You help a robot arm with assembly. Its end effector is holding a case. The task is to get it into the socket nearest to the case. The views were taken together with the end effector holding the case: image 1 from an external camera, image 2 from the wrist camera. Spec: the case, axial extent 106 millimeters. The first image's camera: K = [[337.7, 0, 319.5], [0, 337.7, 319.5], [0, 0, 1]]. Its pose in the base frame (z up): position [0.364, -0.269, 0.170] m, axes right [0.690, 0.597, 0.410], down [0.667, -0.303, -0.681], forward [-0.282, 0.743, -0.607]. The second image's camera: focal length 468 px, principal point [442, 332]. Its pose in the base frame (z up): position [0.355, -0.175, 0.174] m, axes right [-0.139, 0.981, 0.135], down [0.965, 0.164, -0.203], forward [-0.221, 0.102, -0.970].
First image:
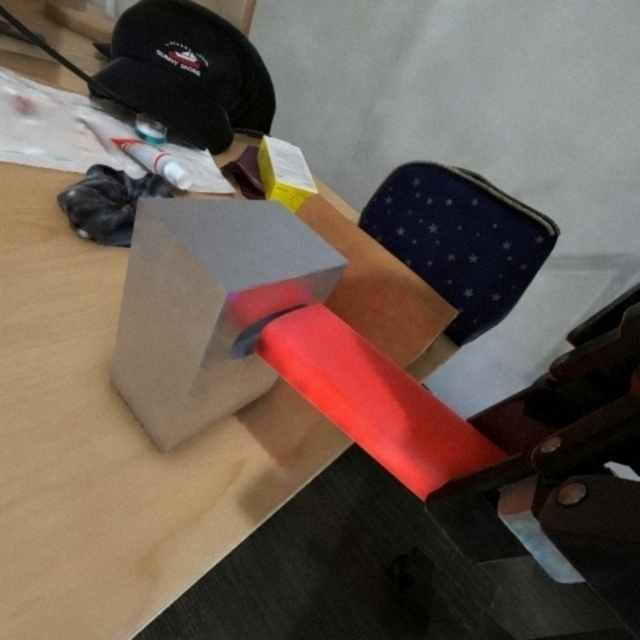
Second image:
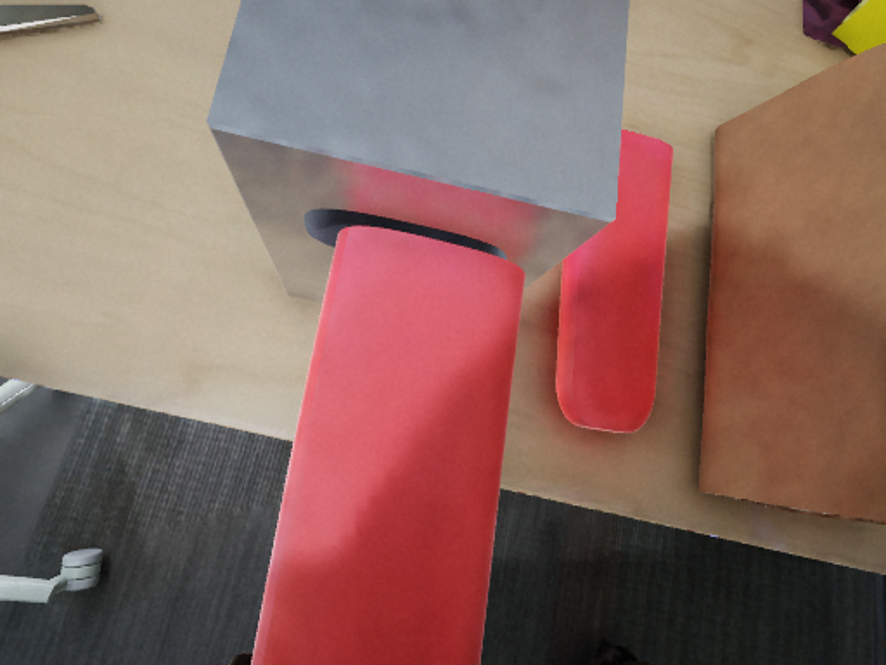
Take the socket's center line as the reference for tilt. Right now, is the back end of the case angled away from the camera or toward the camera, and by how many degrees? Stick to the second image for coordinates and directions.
Toward the camera, 7 degrees
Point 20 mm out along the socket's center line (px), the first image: [305, 362]
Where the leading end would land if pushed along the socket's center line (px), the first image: [285, 320]
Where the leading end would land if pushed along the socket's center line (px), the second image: [434, 245]
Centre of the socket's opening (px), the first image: [273, 329]
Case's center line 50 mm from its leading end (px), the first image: [384, 404]
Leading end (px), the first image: [292, 327]
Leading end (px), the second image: [432, 262]
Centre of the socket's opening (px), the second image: [407, 245]
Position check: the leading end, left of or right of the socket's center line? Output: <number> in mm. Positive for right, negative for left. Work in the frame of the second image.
6
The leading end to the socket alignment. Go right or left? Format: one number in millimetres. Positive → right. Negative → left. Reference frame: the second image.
-6
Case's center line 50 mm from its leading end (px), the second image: [395, 495]
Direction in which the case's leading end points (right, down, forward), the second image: [0.13, -0.93, 0.34]
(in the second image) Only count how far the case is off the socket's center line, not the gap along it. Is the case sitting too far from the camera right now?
No
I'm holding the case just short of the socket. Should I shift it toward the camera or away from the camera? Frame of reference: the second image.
I should shift it away from the camera.
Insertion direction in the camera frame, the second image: [0.14, -0.97, 0.22]
